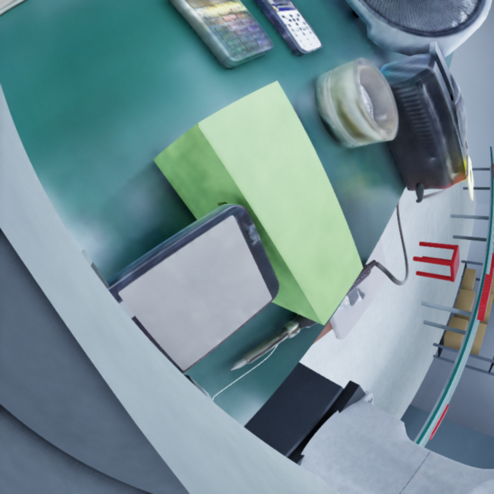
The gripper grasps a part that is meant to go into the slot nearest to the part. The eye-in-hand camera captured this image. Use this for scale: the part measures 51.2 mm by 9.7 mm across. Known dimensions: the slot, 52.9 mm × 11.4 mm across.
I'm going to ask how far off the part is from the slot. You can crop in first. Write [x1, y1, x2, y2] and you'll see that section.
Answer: [110, 150, 390, 430]
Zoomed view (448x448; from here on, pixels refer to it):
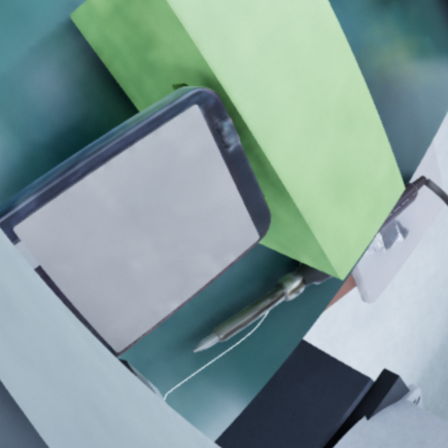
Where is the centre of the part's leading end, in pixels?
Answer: (242, 160)
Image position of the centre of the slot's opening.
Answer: (226, 151)
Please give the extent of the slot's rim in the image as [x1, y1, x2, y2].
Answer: [174, 83, 267, 205]
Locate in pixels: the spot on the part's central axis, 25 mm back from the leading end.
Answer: (170, 215)
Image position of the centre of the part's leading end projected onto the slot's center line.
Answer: (216, 161)
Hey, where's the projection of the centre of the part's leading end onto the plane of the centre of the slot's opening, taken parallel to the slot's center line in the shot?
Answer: (252, 149)
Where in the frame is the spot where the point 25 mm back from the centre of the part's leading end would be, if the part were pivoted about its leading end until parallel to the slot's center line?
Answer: (179, 227)
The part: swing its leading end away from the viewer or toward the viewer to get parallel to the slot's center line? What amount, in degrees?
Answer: 3.5° toward
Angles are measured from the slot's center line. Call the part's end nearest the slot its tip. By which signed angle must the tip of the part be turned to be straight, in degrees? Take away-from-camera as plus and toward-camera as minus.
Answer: -3.5°
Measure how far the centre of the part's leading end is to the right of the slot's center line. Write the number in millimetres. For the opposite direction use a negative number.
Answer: 5
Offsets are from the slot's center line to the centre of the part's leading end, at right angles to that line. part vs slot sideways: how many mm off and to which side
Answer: 5 mm, right
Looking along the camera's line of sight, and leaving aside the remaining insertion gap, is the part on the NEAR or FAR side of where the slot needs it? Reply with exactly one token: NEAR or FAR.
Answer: NEAR
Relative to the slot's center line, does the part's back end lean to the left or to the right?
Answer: left
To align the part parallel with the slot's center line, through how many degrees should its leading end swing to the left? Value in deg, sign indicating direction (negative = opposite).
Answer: 8.4
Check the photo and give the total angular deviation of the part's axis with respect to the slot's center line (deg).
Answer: 9.1
